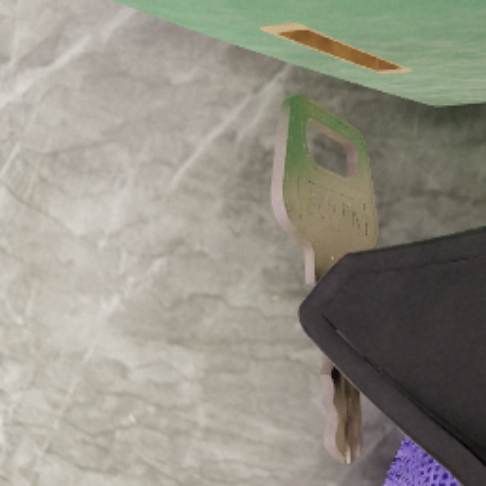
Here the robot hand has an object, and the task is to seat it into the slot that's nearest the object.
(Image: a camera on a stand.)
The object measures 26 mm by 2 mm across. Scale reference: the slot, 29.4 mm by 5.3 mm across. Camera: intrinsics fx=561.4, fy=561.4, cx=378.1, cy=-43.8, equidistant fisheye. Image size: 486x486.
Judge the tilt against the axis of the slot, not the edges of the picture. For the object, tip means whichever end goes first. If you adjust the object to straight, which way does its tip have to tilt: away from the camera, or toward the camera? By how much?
Toward the camera, 17 degrees
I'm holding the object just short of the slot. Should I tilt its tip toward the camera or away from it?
Toward the camera.
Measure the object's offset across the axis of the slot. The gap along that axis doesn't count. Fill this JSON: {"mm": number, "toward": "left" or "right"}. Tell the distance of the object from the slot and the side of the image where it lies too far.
{"mm": 3, "toward": "left"}
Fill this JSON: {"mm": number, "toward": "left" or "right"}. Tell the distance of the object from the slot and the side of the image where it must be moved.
{"mm": 3, "toward": "right"}
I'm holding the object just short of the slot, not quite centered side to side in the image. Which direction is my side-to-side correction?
Rightward.
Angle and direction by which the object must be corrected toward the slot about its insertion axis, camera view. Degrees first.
2° counterclockwise
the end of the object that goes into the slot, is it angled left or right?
left
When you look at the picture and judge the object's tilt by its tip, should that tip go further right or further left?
The tip should go further right.
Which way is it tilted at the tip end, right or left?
left
